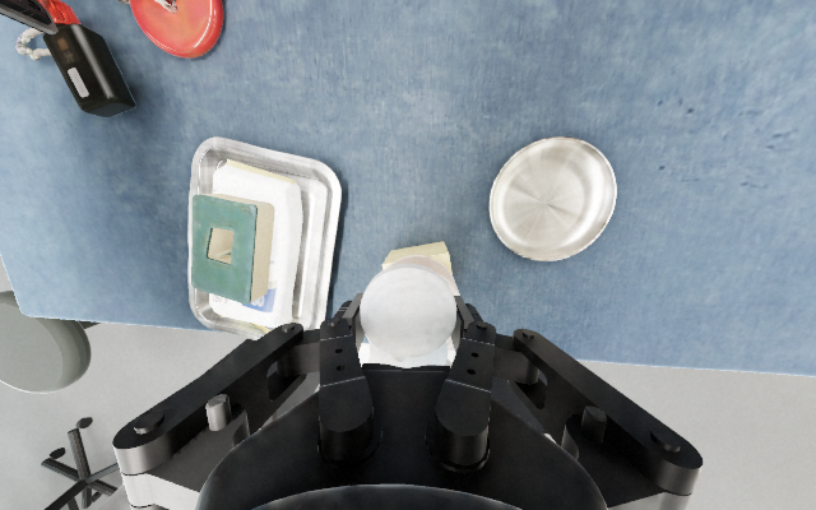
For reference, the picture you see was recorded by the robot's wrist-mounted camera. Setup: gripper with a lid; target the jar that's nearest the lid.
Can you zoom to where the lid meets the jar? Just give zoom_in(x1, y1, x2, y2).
zoom_in(260, 160, 540, 440)
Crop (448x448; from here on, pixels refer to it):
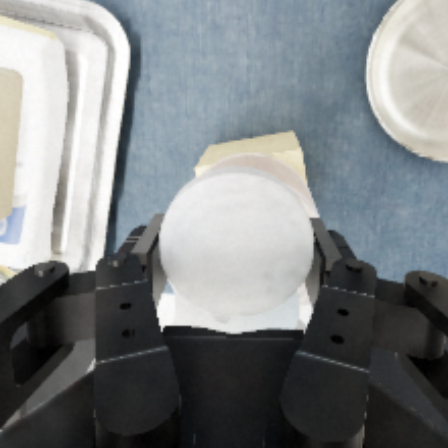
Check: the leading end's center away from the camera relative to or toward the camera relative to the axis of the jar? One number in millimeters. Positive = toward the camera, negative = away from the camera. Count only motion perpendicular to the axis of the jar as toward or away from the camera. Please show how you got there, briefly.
Leading end at (236, 235), jar at (236, 306)
Gap along the axis ≈ 2.3 mm
Pushed straight on, it lands at (237, 233)
Its miss has a component of 72.5 px toward the camera
Scale that way ≈ 2.42 px/mm
Offset = 72.5 / 2.42 = 30.0 mm
=> 30.0
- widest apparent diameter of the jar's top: 127 px
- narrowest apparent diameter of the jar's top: 111 px
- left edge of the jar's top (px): (173, 297)
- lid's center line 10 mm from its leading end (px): (236, 248)
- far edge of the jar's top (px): (229, 359)
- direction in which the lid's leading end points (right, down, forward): [0.01, -0.22, 0.97]
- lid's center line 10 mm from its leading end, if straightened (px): (234, 249)
